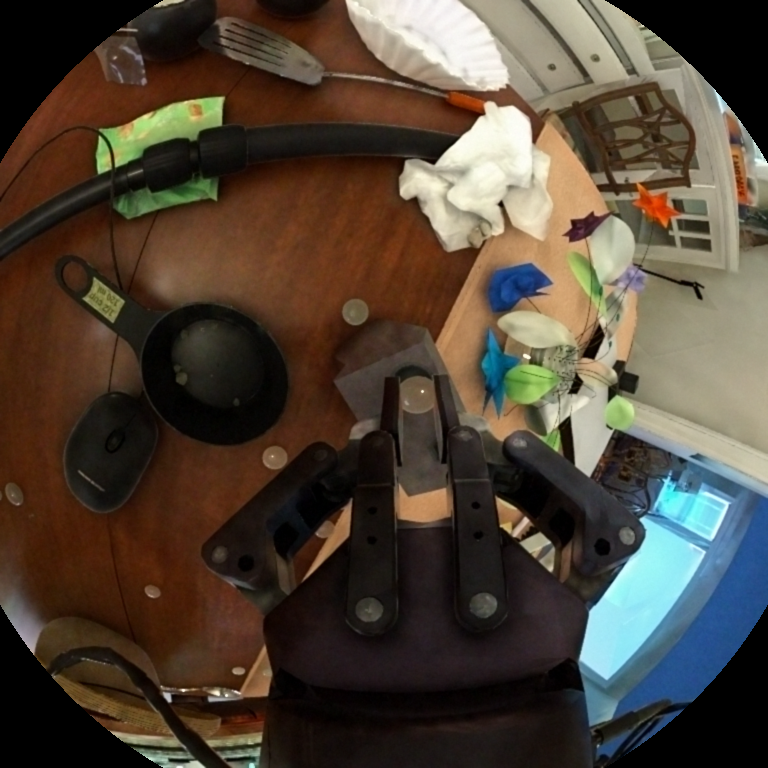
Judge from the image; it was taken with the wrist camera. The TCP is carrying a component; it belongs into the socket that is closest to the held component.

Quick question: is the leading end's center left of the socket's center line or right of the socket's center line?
right
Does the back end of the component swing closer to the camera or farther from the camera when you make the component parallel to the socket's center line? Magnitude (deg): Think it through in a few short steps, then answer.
Leading end at [417, 390]
10 mm back along its center line: [417, 403]
If it were straight, that would be at [414, 400]
The difference has a component of 2.1 px farther from the camera
At about 1.91 px/mm, that's 2.1 / 1.91 = 1.1 mm
Its back end leans asin(1.1 / 10) = 6° that way, so its leading end points closer to the camera
Answer: 6° closer
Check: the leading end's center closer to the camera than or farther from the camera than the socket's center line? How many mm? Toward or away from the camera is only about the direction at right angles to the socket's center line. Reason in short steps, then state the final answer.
Leading end at [417, 390], socket at [412, 383]
Gap along the axis ≈ 20.1 mm
Pushed straight in, it lands at [421, 373]
Its miss has a component of 12.2 px closer to the camera
Scale that way ≈ 1.66 px/mm
Offset = 12.2 / 1.66 = 7.3 mm
Answer: 7.3 mm closer
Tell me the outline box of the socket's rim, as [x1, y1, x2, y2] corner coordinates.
[392, 365, 431, 400]
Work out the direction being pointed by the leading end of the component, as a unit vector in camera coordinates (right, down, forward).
[0.06, -0.57, 0.82]
